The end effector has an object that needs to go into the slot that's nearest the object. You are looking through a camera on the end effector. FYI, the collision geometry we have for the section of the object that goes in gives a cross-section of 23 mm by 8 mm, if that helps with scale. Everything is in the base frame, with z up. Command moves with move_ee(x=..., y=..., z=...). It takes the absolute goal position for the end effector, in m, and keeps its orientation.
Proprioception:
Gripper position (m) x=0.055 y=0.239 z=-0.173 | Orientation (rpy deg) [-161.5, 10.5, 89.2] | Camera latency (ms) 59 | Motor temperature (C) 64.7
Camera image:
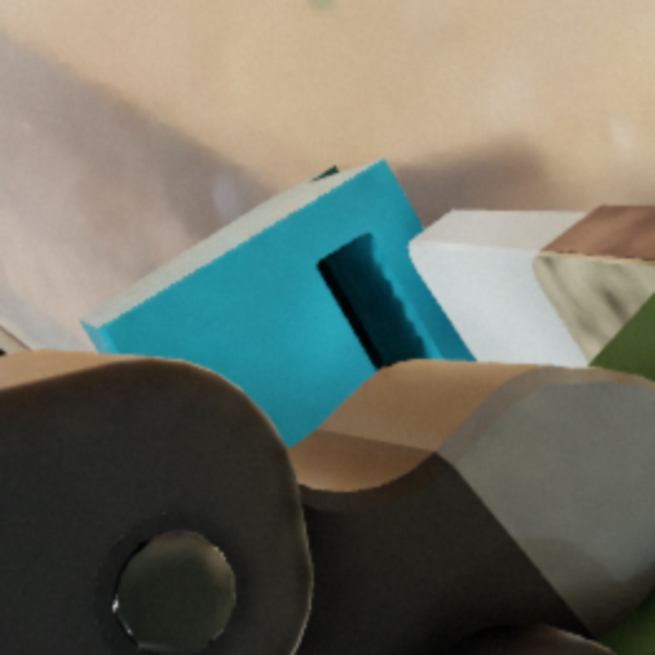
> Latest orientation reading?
[-161.5, 10.5, 89.2]

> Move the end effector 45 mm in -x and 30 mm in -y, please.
move_ee(x=0.010, y=0.209, z=-0.173)
